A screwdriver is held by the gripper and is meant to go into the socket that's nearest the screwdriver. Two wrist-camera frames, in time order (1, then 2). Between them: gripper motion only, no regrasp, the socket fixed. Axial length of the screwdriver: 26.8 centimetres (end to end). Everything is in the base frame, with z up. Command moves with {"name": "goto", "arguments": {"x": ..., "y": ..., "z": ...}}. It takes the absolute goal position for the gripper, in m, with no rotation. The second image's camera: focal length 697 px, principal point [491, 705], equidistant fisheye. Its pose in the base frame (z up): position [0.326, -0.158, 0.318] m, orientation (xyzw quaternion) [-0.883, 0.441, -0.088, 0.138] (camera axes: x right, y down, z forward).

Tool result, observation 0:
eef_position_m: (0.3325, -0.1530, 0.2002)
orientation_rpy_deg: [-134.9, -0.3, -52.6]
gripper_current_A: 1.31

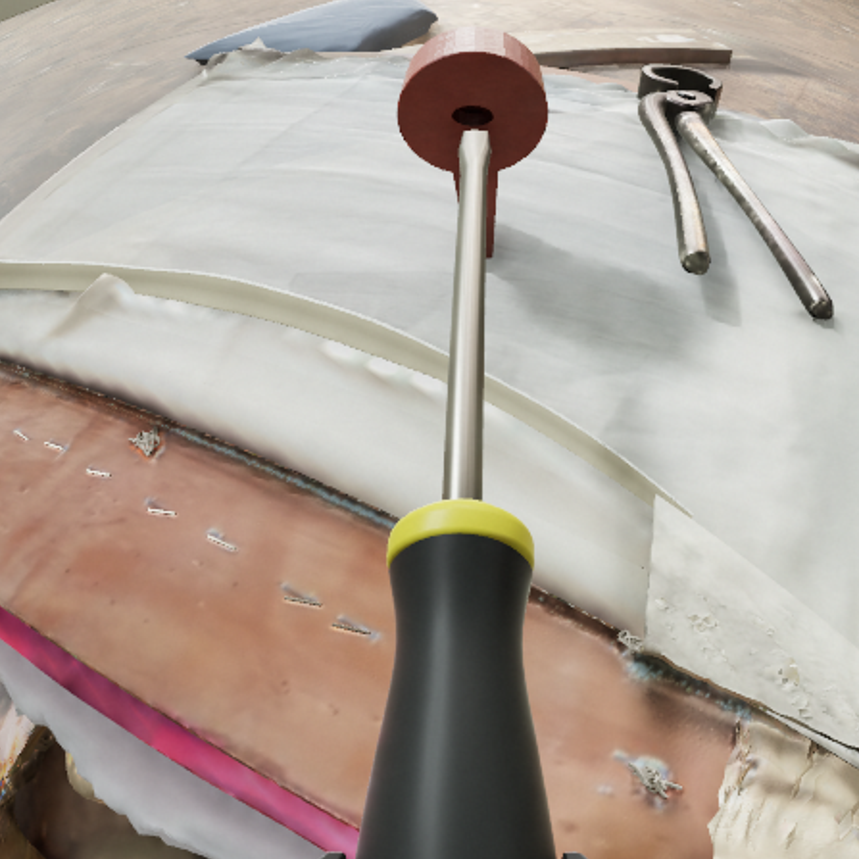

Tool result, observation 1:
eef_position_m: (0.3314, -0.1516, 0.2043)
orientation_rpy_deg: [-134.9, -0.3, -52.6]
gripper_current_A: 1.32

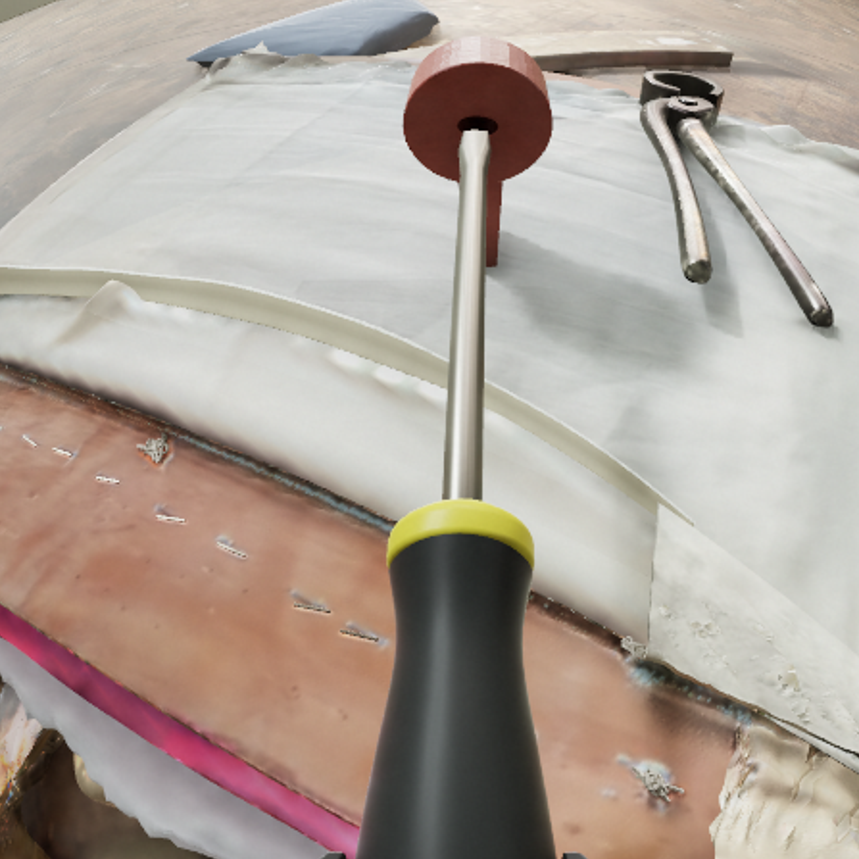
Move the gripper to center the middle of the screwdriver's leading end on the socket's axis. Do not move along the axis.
{"name": "goto", "arguments": {"x": 0.3317, "y": -0.1521, "z": 0.1986}}
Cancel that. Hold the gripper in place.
{"name": "goto", "arguments": {"x": 0.3314, "y": -0.1516, "z": 0.2043}}
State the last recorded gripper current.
1.32 A
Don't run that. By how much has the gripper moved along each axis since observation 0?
(-0.0011, 0.0014, 0.0041)
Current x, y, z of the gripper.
(0.3314, -0.1516, 0.2043)
